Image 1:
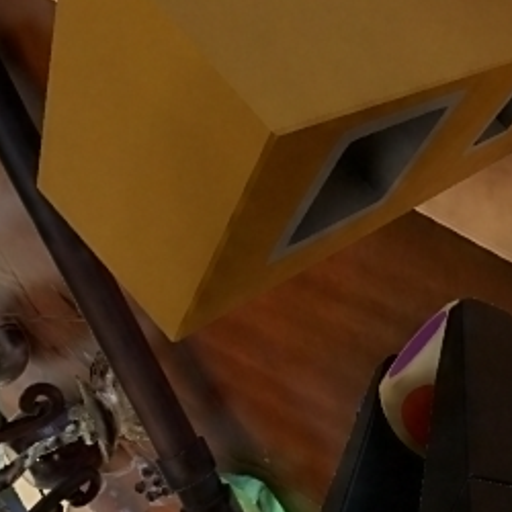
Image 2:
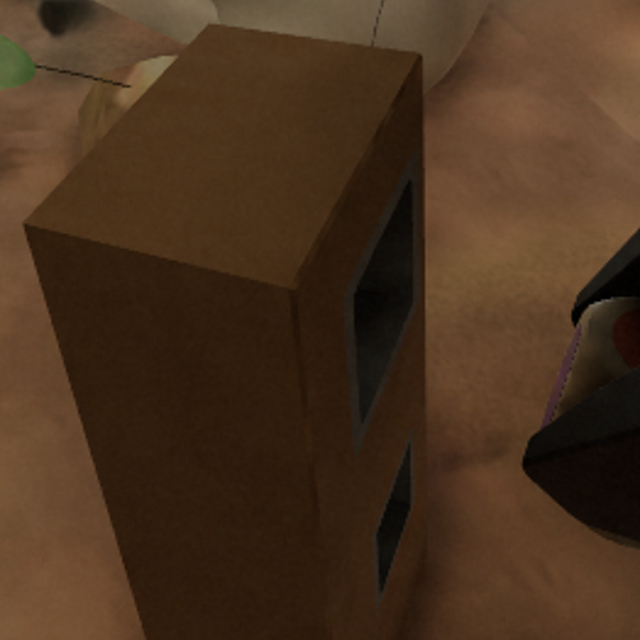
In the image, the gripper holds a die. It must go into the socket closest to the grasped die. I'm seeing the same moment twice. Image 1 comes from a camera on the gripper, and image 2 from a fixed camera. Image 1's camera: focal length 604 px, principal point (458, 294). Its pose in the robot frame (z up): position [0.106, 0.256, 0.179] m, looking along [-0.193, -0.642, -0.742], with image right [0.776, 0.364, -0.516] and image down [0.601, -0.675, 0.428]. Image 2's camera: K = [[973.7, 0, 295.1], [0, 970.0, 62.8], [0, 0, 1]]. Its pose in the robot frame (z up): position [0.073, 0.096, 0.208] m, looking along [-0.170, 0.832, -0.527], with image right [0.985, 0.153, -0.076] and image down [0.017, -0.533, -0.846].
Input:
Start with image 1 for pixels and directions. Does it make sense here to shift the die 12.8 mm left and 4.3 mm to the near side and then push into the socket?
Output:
Not yet. That move goes the wrong way. Swing the die's rear end 7° left and 10° to the near side, pivoting on its leading end. Twist it 10° counterclockwise, as seen from its rear end. Move the die 12.8 mm right and 4.3 mm to the near side. Then slide it straight in.
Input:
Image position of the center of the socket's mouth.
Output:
(368, 176)
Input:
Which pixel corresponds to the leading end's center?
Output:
(417, 343)
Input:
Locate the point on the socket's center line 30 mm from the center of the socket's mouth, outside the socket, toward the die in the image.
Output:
(486, 308)
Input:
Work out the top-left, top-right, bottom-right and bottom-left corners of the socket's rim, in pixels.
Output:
(349, 141), (450, 104), (381, 199), (283, 249)
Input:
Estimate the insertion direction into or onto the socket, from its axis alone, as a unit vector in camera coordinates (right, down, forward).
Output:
[-0.67, -0.74, 0.04]
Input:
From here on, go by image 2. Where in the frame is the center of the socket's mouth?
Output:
(386, 298)
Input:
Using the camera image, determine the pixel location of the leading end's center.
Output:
(559, 381)
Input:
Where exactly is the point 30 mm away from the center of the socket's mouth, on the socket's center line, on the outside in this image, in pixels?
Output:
(598, 349)
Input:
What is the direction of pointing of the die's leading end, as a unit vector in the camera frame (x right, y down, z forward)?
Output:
[-0.90, -0.33, 0.28]
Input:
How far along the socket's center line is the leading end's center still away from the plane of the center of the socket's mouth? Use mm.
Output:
26.5 mm
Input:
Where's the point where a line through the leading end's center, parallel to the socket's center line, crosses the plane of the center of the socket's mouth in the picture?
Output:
(357, 330)
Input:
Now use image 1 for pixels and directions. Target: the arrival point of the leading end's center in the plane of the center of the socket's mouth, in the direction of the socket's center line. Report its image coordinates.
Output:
(316, 230)
